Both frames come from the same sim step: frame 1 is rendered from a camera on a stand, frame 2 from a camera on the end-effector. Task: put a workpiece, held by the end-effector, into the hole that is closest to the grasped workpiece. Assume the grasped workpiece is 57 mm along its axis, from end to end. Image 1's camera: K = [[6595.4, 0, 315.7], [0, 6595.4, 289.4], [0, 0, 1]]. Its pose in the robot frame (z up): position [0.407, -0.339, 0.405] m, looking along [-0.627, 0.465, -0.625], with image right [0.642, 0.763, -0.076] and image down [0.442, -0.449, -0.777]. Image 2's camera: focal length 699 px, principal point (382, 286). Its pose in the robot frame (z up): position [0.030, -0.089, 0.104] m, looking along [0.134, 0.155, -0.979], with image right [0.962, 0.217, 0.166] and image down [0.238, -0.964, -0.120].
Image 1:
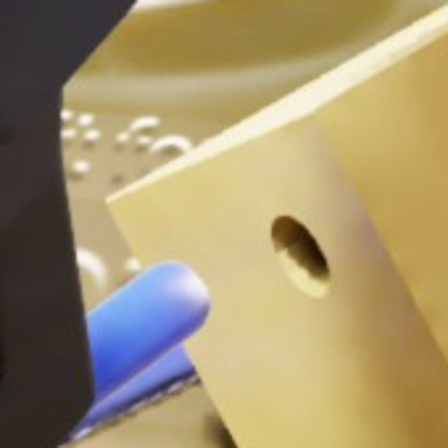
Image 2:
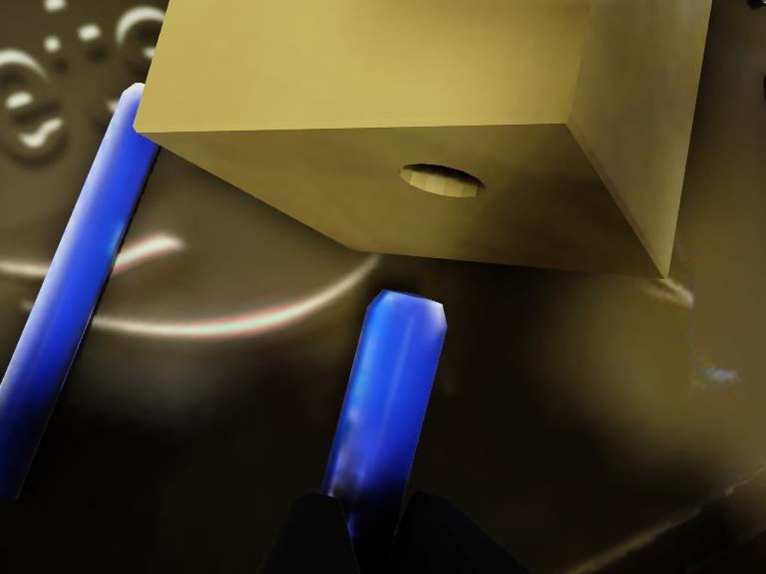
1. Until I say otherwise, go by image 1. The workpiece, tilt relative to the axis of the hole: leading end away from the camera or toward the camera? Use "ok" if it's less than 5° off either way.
toward
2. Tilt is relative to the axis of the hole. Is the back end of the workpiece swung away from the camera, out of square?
Yes
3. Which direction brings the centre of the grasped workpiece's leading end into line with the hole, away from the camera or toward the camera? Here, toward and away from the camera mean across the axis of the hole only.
away
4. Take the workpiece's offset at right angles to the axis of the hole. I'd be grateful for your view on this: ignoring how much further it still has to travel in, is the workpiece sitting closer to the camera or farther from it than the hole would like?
closer
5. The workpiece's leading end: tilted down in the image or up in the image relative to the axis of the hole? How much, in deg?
up, 6.5°
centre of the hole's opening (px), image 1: (300, 256)
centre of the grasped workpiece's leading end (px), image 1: (194, 283)
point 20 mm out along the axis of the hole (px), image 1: (124, 359)
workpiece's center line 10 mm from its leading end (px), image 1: (107, 349)
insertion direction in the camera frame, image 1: [0.76, -0.45, 0.46]
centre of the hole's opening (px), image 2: (442, 181)
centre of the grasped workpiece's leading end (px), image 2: (413, 293)
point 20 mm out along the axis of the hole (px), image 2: (394, 399)
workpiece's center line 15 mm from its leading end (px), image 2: (370, 465)
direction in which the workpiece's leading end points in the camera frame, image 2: [0.24, -0.97, 0.00]
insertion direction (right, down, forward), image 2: [0.22, -0.96, 0.15]
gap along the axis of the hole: 1.11 cm
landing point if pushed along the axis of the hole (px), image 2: (440, 170)
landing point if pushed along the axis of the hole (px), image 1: (291, 227)
